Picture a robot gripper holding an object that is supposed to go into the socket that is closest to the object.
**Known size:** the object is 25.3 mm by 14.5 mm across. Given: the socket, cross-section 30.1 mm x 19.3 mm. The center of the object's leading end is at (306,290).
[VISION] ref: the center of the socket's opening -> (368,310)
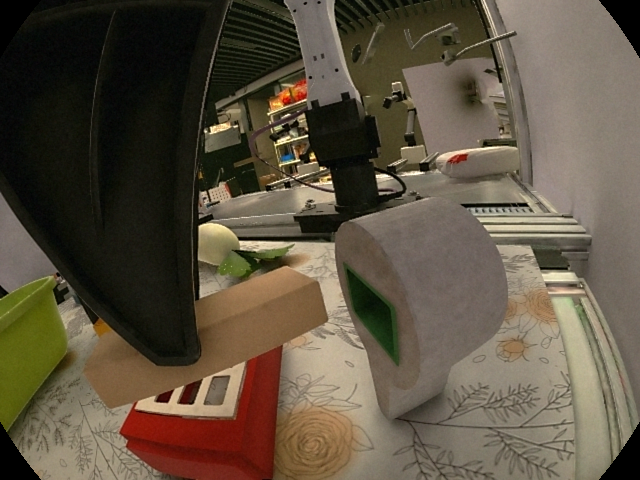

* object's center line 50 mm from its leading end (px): (166,347)
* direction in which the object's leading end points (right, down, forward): [0.84, -0.31, 0.45]
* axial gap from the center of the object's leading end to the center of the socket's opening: 16 mm
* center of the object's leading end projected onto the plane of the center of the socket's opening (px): (348,276)
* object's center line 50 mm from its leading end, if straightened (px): (173,330)

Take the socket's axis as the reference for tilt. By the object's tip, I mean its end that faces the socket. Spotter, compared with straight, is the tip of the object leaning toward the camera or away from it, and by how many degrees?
Away from the camera, 14°

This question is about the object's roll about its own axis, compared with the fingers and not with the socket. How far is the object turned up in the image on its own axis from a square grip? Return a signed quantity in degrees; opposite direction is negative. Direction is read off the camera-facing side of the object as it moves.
-4

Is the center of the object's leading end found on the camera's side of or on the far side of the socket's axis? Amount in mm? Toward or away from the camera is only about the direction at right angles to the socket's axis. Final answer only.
far side, 9 mm

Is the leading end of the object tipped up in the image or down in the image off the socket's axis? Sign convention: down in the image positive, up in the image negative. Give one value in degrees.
-6

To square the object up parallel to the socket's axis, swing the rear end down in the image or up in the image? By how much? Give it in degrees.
up, 6°

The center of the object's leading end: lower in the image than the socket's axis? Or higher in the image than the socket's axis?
higher

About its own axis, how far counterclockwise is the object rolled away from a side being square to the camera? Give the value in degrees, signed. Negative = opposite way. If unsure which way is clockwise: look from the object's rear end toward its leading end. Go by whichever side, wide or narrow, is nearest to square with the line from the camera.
-25

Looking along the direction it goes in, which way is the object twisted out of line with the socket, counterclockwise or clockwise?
It's twisted 5° counterclockwise out of line.

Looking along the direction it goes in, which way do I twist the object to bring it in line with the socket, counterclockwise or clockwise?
Twist it 5° clockwise.
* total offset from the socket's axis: 16 mm
